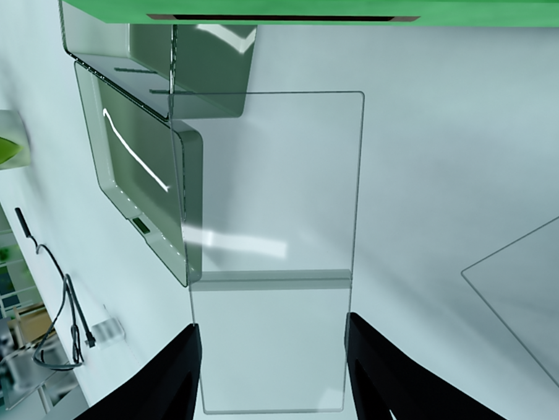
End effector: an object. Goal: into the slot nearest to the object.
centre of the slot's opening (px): [284, 18]
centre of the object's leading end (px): [266, 92]
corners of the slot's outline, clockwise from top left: [173, 14], [395, 16], [389, 21], [178, 19]
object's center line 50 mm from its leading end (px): [270, 268]
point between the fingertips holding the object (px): [273, 331]
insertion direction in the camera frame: [0.00, -0.95, -0.32]
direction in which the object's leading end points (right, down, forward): [-0.01, -0.95, -0.32]
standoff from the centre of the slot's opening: 17 mm
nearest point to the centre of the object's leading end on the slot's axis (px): [283, 92]
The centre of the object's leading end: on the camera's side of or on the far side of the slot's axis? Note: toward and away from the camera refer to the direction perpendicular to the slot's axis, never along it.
camera's side
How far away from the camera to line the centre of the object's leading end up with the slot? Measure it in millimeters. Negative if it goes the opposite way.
2
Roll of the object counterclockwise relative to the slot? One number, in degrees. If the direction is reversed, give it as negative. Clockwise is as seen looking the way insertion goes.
0.6
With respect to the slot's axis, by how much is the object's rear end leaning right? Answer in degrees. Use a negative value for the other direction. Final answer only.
0.9
